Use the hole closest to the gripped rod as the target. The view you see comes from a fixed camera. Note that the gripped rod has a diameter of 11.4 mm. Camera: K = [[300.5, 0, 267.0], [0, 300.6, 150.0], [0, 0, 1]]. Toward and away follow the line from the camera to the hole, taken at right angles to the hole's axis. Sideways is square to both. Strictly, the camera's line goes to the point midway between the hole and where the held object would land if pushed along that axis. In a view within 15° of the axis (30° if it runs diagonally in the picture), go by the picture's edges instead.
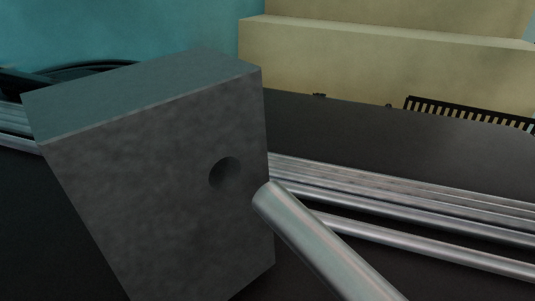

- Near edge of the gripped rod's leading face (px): (258,188)
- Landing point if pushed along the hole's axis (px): (235,170)
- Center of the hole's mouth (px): (225,173)
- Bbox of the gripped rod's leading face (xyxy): [251, 180, 279, 209]
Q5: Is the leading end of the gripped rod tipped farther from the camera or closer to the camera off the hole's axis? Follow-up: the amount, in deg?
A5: 6.3° closer
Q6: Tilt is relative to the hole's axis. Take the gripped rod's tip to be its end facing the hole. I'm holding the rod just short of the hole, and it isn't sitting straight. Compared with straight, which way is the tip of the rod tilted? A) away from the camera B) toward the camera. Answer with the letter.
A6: B
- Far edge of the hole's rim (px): (235,181)
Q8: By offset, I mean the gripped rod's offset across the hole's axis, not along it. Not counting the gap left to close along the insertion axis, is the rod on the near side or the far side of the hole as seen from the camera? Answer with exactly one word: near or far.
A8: far
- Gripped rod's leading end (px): (266,194)
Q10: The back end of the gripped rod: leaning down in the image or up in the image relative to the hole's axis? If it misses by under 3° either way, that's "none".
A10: Down
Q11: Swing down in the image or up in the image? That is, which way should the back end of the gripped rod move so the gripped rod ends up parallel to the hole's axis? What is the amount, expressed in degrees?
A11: 5.0° up
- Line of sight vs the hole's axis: 45.4°
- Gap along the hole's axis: 17 mm
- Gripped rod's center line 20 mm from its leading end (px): (310,239)
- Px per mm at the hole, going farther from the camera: 2.0
